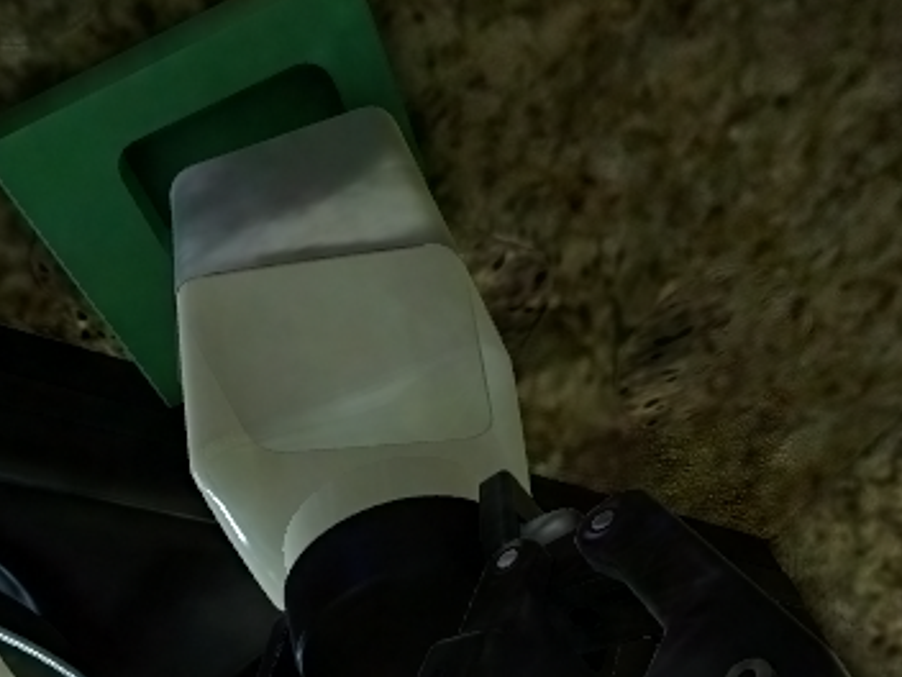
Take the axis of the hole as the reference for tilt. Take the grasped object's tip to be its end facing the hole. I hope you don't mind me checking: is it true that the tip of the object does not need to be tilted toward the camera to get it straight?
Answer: Yes
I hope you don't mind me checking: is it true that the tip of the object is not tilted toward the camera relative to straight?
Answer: No
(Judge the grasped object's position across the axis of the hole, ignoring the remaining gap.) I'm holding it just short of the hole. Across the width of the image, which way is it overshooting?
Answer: To the right.
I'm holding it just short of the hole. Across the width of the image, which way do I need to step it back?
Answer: To the left.
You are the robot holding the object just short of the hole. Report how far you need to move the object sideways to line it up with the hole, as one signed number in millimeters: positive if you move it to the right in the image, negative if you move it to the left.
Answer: -12.9 mm
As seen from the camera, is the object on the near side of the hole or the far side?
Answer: far
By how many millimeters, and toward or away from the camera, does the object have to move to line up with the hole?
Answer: 5.0 mm toward the camera.
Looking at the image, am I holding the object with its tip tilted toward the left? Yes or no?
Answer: Yes
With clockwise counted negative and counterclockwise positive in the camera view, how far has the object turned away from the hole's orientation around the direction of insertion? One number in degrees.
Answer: -7°
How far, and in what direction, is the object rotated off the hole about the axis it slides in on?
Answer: 7 degrees clockwise
